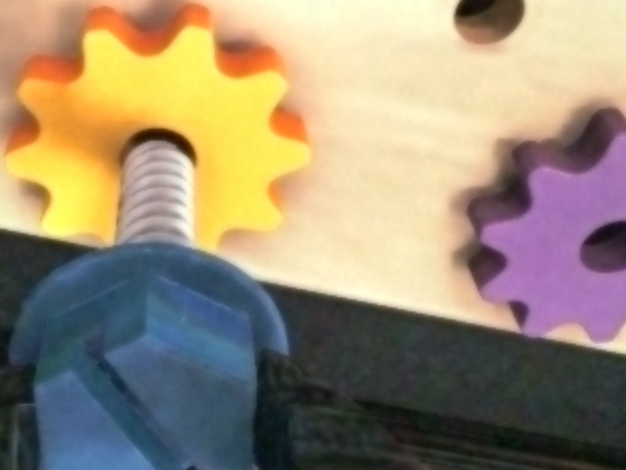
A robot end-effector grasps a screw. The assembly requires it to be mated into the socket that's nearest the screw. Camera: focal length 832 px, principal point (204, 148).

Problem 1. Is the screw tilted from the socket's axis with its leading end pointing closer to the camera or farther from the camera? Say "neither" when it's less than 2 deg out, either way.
Farther
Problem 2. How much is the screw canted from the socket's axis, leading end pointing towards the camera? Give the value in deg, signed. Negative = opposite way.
-5
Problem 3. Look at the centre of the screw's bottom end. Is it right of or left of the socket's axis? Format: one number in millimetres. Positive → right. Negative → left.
-0.5
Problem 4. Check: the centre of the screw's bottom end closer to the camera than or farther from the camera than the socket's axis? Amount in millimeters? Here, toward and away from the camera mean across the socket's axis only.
Closer, 0.1 mm
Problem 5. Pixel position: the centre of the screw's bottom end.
(154, 167)
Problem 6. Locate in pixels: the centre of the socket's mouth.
(157, 160)
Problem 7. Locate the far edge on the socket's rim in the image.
(156, 191)
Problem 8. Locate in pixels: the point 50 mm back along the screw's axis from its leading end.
(144, 374)
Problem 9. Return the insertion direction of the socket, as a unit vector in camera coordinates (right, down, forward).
[-0.02, -0.56, 0.83]
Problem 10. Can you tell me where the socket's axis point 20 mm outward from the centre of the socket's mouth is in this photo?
(154, 234)
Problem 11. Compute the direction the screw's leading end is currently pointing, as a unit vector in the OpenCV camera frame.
[-0.03, -0.48, 0.88]
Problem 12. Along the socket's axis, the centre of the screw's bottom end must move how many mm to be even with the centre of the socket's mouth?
2.2 mm
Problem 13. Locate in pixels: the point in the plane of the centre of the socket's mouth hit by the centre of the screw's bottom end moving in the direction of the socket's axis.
(155, 160)
